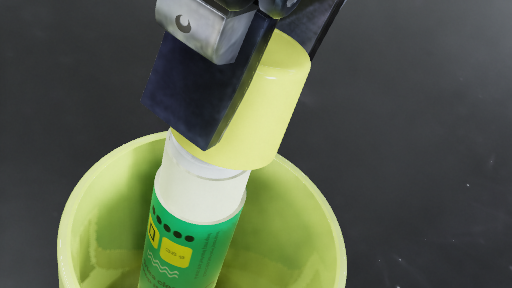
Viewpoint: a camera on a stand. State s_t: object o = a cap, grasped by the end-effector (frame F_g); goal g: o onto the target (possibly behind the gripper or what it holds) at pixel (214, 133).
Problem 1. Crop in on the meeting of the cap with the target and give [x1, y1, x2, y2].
[150, 80, 320, 250]
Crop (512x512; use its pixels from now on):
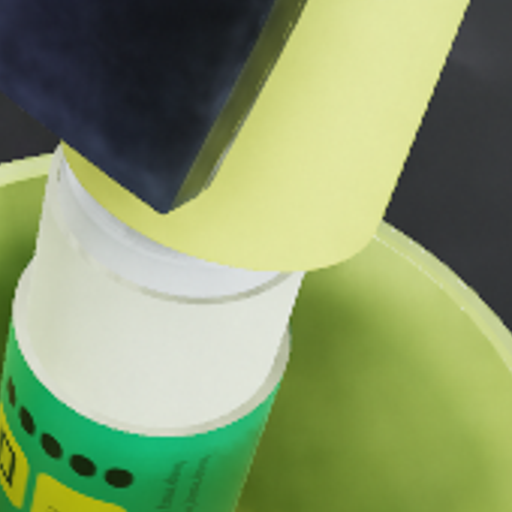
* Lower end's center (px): (222, 167)
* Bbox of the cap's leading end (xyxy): [59, 74, 379, 273]
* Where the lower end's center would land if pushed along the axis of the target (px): (213, 203)
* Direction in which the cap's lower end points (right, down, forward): [-0.31, 0.79, 0.52]
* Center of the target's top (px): (194, 161)
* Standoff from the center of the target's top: 5 mm
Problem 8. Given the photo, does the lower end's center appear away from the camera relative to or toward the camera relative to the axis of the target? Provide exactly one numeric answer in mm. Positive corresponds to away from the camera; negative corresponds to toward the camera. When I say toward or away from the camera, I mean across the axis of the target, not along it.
-5
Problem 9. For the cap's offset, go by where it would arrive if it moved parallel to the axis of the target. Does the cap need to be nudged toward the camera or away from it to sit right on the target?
Away from it
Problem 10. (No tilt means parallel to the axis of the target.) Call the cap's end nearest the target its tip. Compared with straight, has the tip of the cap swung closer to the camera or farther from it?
closer
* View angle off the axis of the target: 44°
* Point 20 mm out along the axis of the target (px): (232, 8)
